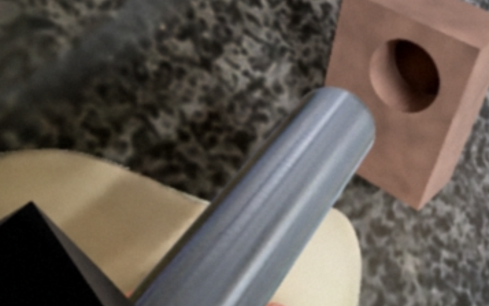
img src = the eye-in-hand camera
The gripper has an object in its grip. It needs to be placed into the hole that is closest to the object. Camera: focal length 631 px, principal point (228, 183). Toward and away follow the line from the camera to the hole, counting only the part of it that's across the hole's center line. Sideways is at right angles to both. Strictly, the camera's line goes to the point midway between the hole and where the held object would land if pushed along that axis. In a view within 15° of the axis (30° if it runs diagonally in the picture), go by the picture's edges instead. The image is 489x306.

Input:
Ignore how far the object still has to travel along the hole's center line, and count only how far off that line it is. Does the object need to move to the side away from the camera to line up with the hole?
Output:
Yes

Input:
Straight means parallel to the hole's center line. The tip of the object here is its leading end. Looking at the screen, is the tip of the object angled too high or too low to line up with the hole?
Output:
Too high

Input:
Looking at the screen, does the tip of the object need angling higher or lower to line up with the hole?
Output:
Lower

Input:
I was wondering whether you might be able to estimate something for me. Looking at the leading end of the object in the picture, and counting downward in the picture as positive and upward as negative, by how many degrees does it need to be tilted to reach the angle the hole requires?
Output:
+11°

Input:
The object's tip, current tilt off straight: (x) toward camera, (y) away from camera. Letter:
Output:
y

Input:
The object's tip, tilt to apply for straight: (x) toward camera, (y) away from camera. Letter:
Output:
x
